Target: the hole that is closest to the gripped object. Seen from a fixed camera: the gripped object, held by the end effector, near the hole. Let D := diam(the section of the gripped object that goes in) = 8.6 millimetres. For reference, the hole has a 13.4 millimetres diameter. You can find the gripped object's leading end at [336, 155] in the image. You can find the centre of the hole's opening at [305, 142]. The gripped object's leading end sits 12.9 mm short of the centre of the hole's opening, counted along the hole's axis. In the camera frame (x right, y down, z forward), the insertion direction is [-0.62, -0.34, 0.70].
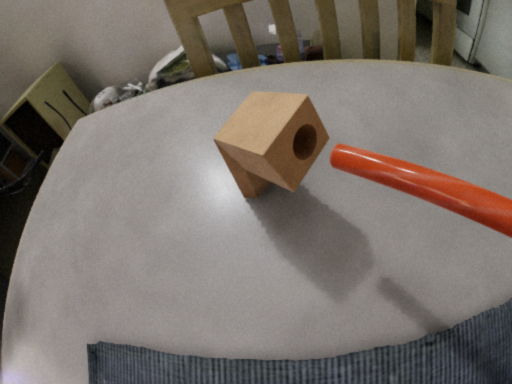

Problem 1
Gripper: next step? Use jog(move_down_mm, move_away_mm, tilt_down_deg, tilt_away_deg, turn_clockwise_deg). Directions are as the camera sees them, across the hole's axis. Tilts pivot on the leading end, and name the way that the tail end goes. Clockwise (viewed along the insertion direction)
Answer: jog(-1.5, -1.7, 1, 2, 0)
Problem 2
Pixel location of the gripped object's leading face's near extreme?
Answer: [329, 153]
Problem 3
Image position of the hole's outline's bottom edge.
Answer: [300, 160]
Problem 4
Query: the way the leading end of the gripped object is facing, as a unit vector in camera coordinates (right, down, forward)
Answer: [-0.61, -0.32, 0.73]
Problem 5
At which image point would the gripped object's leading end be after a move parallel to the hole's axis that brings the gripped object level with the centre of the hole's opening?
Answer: [307, 147]
